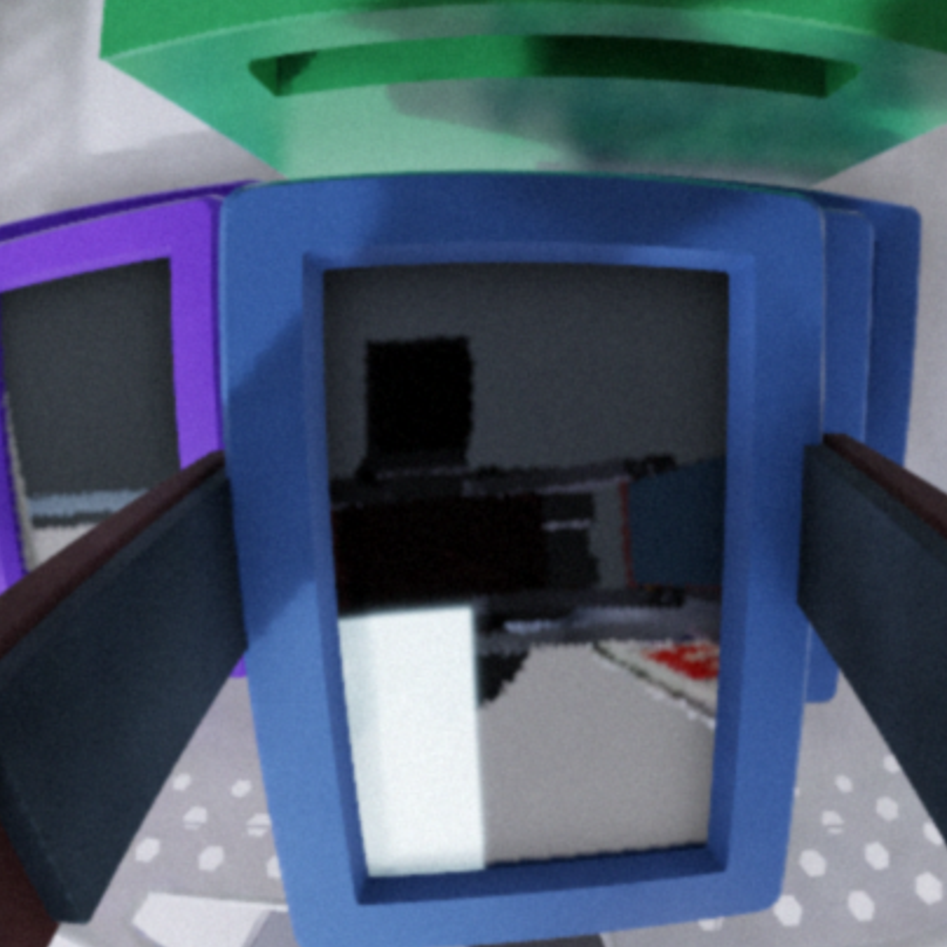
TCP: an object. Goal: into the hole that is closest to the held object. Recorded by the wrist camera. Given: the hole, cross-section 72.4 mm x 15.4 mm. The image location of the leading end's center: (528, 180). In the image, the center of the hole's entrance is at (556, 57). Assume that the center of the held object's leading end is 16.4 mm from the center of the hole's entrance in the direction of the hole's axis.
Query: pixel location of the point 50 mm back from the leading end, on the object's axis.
(532, 587)

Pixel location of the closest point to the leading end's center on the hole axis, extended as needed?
(556, 180)

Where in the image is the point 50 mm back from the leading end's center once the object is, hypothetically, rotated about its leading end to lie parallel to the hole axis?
(533, 579)

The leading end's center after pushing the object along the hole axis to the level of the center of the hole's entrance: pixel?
(528, 57)

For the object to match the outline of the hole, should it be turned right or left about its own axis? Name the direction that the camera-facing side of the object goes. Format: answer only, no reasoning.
Left

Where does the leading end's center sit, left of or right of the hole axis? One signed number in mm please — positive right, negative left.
-3

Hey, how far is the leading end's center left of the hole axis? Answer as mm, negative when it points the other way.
+3

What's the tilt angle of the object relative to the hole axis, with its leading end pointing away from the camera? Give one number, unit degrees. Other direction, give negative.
+4.4

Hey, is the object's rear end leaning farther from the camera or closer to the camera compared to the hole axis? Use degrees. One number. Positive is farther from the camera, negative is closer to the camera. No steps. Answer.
-4.4
